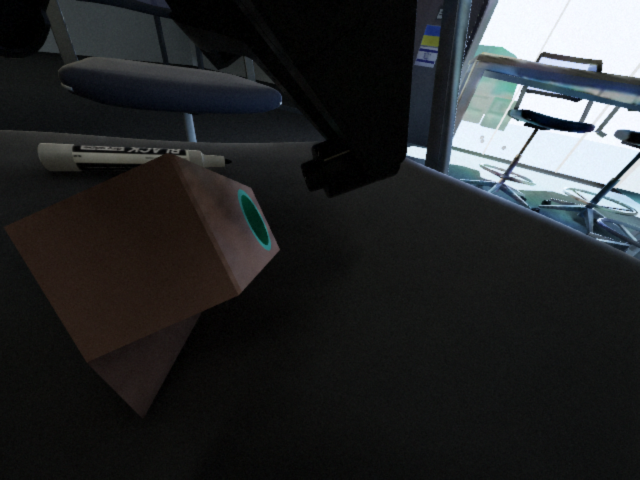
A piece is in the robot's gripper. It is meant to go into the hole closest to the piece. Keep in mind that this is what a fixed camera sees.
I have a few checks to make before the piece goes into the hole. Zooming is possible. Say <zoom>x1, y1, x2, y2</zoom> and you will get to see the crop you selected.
<zoom>150, 60, 380, 290</zoom>
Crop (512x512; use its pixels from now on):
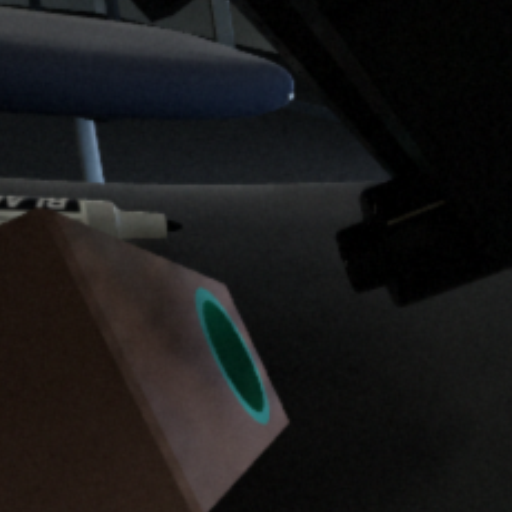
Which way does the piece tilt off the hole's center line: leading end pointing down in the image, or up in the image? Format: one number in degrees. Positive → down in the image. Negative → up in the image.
-4
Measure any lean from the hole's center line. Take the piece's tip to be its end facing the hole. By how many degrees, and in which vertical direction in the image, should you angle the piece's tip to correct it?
4° down
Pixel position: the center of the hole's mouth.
[235, 356]
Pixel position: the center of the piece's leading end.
[345, 264]
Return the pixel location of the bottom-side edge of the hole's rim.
[262, 410]
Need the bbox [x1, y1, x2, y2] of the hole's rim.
[203, 300, 264, 412]
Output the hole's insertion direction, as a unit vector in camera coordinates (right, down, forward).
[-0.91, 0.40, 0.01]
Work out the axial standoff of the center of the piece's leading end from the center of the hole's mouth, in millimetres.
20.8 mm
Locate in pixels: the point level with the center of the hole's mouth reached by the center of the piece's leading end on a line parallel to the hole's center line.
[217, 321]
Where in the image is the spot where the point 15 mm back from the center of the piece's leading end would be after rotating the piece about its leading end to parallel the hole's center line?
[437, 223]
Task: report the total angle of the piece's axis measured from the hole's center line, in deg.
4°
